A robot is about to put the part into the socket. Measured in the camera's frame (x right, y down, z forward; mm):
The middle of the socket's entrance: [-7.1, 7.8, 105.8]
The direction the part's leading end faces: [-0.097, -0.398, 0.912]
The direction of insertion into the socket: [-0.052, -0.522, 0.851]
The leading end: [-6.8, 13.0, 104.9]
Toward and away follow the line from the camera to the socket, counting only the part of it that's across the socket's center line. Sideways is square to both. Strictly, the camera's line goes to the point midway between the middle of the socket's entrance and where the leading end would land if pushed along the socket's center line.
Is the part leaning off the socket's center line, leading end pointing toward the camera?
No

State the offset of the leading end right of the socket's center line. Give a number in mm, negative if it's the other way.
0.3

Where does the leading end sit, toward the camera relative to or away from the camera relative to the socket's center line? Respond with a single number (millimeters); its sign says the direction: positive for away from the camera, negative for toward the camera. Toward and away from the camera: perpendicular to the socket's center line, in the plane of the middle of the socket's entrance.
4.0

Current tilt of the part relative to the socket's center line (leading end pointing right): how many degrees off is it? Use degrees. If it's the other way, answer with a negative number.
-2
